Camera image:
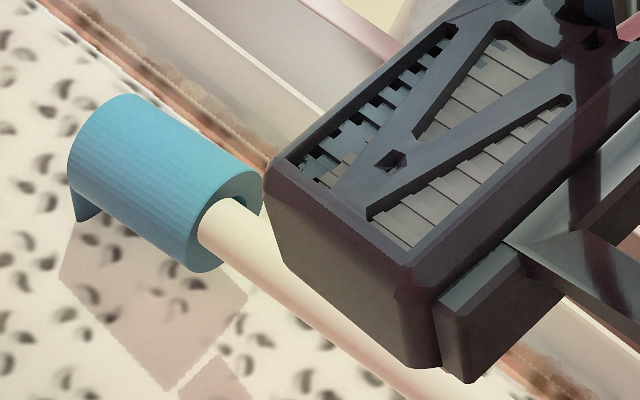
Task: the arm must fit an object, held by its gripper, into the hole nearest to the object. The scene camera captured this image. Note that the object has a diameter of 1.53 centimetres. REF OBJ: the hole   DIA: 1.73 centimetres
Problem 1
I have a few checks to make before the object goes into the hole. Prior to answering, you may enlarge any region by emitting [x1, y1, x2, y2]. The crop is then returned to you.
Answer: [130, 110, 370, 350]
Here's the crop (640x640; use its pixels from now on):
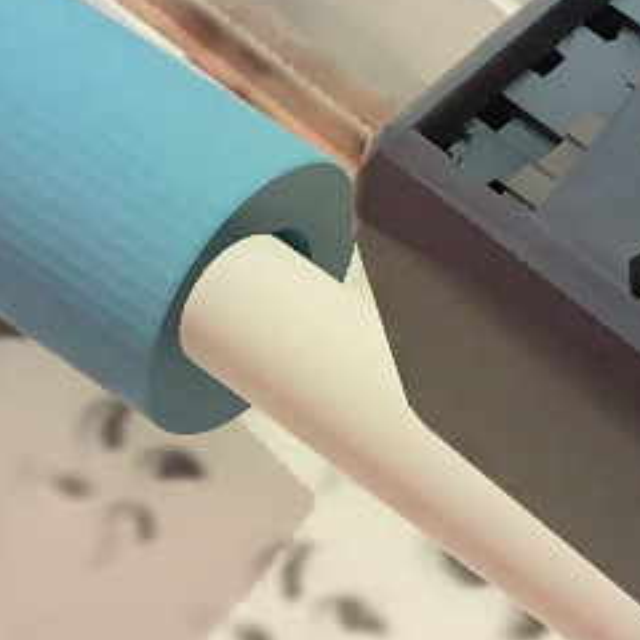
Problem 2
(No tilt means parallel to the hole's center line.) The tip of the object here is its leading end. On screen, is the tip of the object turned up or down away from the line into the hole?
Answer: up
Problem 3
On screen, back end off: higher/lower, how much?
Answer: Lower, 2.1°
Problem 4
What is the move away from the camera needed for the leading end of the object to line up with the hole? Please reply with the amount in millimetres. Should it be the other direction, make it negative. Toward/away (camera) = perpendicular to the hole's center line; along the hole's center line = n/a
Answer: 9
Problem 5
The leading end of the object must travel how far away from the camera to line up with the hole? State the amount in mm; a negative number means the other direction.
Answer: 9
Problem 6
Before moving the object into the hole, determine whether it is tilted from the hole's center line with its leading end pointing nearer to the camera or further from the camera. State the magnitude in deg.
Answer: 6.3 degrees further
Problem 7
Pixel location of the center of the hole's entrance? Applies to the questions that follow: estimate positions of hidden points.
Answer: (256, 299)
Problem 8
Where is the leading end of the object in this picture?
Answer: (235, 299)
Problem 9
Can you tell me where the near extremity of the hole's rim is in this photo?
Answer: (225, 278)
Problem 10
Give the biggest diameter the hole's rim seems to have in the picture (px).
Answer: 163
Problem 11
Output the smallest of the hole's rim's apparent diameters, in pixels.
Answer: 74
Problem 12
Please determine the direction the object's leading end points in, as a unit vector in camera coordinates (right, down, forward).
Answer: [-0.71, -0.49, 0.51]
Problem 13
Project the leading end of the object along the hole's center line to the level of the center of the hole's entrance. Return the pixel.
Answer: (217, 287)
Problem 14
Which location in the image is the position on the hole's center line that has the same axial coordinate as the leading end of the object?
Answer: (274, 311)
